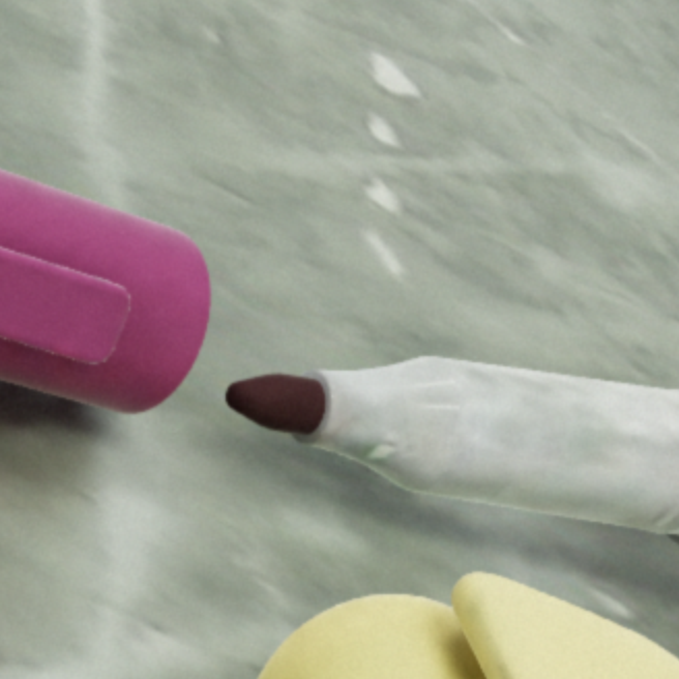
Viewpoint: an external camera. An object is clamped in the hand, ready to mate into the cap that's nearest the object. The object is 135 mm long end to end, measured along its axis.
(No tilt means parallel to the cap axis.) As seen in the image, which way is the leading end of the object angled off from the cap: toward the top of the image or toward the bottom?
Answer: bottom
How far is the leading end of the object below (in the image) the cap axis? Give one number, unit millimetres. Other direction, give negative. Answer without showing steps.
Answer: 2.6
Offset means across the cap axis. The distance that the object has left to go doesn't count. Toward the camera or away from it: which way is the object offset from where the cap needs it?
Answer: Toward
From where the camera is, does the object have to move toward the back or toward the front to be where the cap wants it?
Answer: back
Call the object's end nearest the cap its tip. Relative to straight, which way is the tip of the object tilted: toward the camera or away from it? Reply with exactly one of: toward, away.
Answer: away
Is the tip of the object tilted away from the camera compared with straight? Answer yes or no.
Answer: yes
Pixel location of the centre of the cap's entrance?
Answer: [148, 321]
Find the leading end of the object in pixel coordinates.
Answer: [229, 394]
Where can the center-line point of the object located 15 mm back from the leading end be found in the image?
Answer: [436, 426]
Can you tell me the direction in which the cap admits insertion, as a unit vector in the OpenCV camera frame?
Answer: [-0.78, -0.23, -0.58]
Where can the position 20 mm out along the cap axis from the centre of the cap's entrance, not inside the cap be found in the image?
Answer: [408, 401]
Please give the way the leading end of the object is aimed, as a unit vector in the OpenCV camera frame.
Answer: [-0.83, -0.13, -0.55]
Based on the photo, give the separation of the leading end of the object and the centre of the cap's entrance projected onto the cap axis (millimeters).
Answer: 6.3
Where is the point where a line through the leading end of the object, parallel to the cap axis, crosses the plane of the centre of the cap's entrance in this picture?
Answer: [145, 369]
